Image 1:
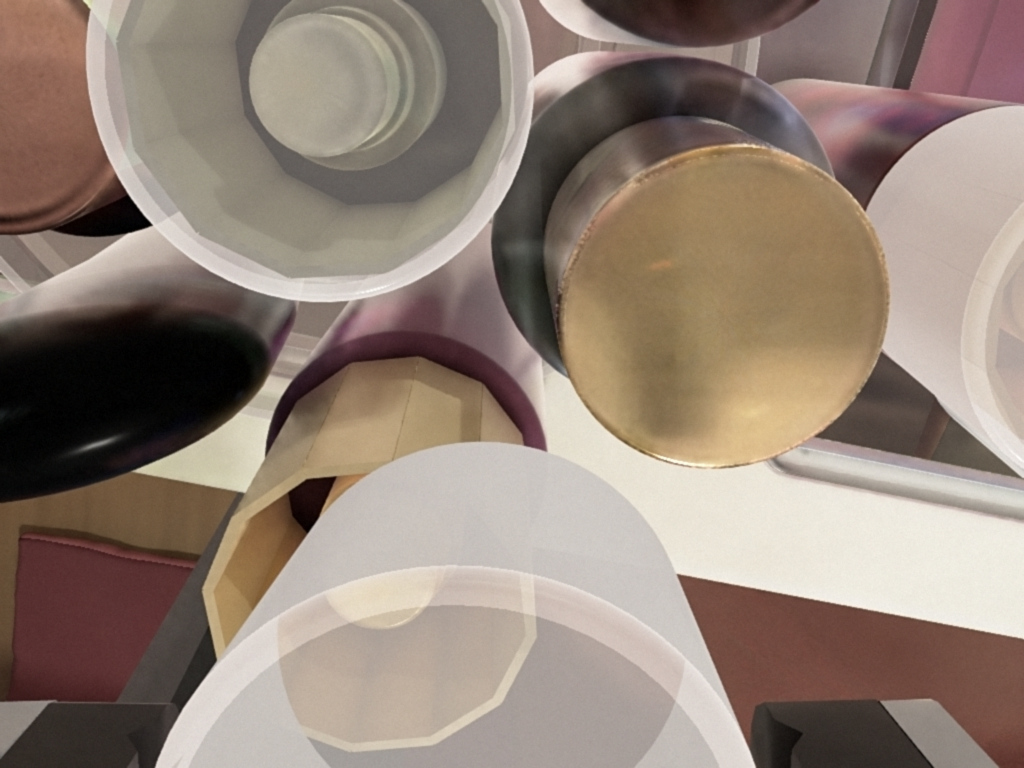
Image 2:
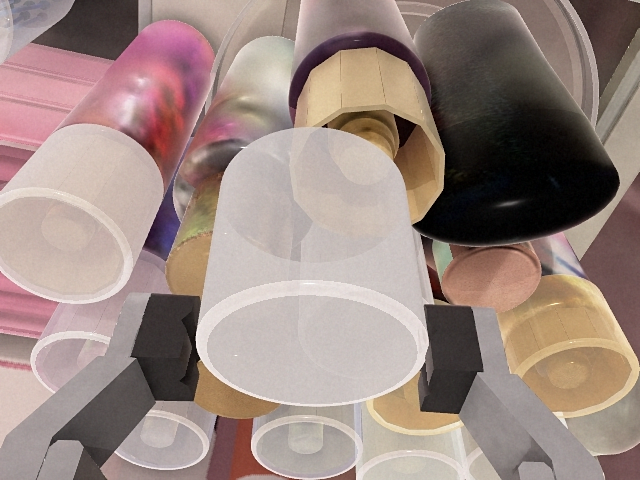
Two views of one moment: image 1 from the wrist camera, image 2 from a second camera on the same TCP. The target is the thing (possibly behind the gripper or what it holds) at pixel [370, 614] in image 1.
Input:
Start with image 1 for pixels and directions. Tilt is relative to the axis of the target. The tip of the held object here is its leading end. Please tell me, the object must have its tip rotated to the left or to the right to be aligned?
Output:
To the left.

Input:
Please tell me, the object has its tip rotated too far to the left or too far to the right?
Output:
Too far to the right.

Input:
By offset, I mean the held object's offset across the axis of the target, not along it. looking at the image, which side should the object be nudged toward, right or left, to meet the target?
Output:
left

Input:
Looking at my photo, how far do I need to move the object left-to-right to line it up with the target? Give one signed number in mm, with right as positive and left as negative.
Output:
-14 mm

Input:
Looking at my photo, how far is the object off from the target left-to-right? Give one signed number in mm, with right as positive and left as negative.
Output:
+14 mm

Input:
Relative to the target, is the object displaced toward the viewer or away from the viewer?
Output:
Toward the viewer

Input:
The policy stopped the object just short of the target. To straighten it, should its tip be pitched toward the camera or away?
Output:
Its tip should be pitched toward the camera.
